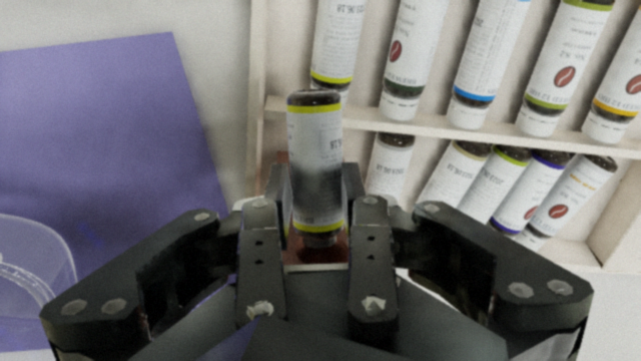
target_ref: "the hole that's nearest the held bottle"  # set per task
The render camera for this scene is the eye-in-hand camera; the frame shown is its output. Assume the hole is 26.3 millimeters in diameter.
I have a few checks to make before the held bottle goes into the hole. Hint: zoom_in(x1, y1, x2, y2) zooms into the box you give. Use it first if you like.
zoom_in(190, 0, 470, 280)
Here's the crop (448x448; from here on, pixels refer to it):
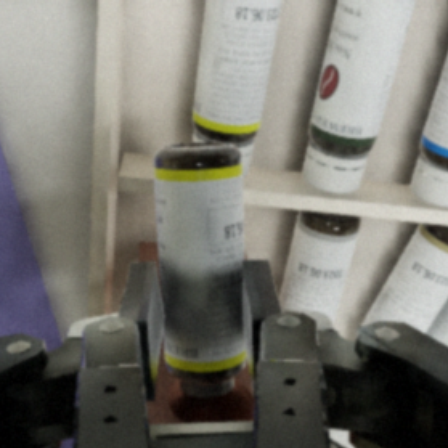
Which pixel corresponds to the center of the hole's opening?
(211, 400)
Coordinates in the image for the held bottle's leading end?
(207, 385)
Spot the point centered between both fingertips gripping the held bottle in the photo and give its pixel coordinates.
(203, 294)
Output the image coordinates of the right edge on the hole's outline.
(255, 409)
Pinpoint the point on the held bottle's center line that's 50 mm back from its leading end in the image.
(199, 217)
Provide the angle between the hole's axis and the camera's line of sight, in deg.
48.0°
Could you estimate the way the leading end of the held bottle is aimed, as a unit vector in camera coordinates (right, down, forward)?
[0.04, 0.95, 0.30]
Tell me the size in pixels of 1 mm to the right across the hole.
3.4
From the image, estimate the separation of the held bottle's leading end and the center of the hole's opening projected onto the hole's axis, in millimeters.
6.0 mm
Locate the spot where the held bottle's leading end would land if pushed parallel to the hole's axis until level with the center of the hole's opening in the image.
(204, 400)
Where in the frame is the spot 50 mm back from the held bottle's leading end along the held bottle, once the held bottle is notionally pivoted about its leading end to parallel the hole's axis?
(234, 237)
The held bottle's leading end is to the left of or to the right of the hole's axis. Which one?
left
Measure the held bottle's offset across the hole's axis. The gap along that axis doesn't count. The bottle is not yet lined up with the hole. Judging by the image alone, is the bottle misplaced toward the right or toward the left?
Toward the left
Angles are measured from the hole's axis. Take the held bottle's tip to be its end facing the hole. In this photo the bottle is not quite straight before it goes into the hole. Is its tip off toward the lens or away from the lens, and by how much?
Toward the lens, 15.3°
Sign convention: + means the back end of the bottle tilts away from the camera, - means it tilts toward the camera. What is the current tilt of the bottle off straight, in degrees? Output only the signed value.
+15.3
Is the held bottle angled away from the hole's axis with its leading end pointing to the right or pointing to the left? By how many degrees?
right, 11.8°
